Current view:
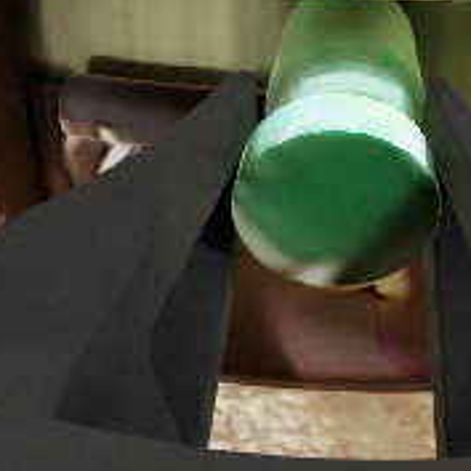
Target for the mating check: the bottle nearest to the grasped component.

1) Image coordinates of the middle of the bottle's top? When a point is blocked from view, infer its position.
(344, 152)

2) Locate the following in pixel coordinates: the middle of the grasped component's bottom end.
(337, 173)

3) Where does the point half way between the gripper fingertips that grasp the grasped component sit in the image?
(340, 102)

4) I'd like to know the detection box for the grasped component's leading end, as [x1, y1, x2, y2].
[242, 91, 432, 244]

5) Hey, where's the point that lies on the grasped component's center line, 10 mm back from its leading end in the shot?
(336, 212)

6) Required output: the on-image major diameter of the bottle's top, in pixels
149

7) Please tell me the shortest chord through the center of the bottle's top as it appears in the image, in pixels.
121

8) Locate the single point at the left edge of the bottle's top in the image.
(269, 148)

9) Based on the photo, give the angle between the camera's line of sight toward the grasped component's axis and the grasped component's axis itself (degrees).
35

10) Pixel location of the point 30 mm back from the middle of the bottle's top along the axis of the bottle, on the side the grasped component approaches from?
(339, 273)

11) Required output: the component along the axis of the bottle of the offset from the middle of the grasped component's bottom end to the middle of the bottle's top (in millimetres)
9

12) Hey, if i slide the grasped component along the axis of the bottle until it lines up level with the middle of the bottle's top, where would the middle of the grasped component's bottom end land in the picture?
(338, 141)

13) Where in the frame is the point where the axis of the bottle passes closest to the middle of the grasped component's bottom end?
(343, 184)

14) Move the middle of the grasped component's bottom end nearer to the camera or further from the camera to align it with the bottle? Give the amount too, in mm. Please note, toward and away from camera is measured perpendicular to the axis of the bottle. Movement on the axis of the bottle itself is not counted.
2 mm further

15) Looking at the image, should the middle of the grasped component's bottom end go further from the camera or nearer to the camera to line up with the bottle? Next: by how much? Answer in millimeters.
2 mm further

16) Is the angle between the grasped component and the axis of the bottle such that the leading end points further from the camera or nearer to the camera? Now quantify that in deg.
0 degrees
